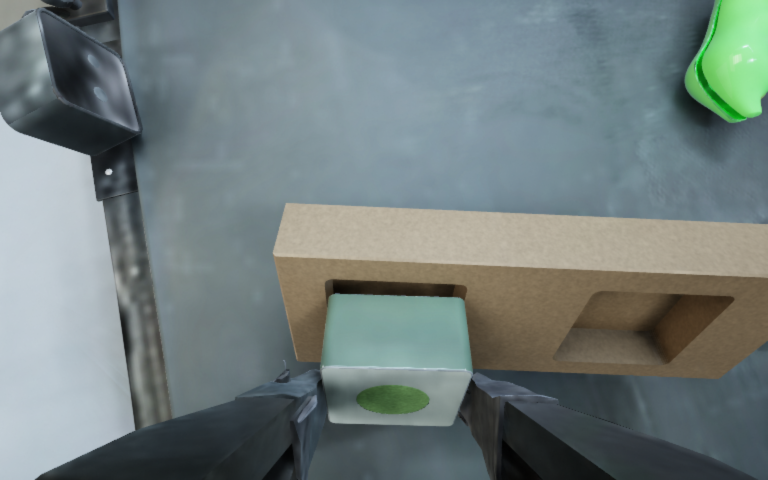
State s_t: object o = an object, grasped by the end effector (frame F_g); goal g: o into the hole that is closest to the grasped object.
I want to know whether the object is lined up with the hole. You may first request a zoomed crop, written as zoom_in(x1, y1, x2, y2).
zoom_in(280, 150, 560, 430)
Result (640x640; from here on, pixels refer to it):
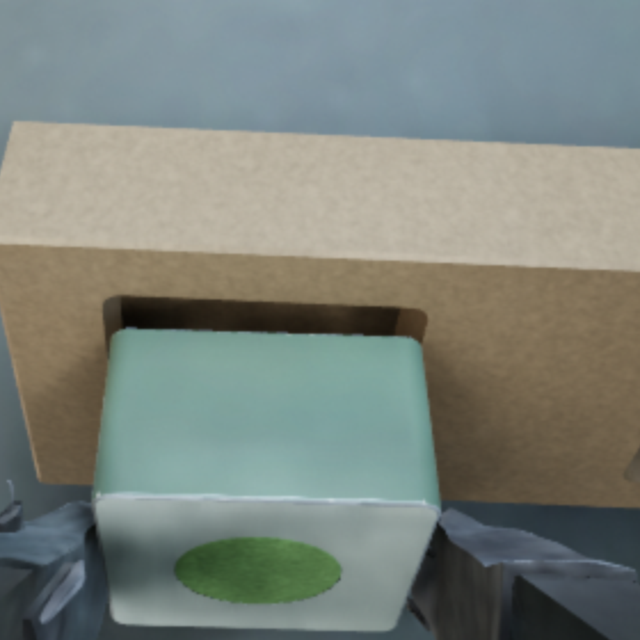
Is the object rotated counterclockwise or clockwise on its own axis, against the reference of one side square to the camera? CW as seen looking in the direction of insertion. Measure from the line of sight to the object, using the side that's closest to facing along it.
Clockwise
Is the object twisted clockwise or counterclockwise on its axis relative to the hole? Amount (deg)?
0°
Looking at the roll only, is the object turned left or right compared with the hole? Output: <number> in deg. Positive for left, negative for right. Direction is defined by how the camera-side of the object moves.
0
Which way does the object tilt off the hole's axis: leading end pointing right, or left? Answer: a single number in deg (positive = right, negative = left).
-1
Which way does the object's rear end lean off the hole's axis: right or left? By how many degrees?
1° right
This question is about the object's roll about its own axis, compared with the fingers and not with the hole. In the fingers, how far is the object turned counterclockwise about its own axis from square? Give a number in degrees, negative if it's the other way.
-1
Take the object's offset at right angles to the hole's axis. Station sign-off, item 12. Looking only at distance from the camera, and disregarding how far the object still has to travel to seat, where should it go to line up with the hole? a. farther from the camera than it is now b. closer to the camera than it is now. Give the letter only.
b
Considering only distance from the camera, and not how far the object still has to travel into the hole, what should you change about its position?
Move it closer to the camera
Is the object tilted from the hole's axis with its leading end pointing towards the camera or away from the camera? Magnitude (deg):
1° towards
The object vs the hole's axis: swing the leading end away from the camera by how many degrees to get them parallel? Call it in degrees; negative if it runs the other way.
+1
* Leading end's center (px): (260, 412)
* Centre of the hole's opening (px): (258, 392)
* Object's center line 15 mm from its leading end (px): (260, 520)
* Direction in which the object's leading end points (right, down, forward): [0.02, -0.74, 0.67]
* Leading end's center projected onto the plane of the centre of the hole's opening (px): (260, 407)
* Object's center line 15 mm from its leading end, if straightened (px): (258, 519)
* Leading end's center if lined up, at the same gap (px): (258, 396)
